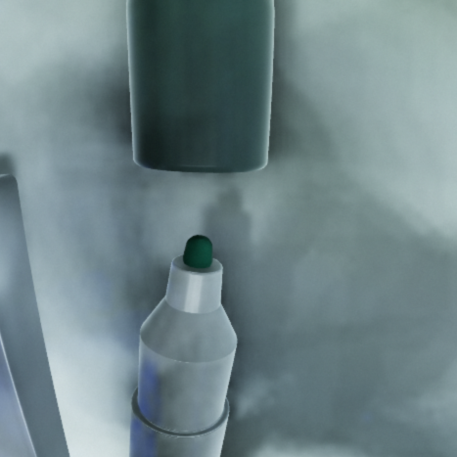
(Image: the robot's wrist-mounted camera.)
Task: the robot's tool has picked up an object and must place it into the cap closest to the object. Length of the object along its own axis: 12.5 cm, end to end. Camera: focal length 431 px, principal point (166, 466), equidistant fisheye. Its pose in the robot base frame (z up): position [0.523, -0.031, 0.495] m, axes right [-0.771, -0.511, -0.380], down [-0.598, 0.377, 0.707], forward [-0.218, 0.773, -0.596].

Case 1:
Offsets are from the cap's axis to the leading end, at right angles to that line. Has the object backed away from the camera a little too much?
No

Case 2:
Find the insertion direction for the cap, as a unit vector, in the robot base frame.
[0.57, -0.82, 0.01]

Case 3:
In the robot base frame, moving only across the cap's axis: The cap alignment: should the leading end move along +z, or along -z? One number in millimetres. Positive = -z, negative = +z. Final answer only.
+2.6

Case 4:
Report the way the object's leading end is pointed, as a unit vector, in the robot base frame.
[0.49, -0.87, -0.02]

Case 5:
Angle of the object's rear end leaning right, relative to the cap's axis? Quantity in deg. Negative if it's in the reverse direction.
-5.0
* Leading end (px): (200, 236)
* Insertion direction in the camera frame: [-0.02, -0.65, -0.76]
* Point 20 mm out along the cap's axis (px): (197, 292)
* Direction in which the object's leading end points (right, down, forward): [0.07, -0.63, -0.77]
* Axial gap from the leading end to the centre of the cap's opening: 10.0 mm
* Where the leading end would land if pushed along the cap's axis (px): (201, 165)
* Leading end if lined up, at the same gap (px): (199, 230)
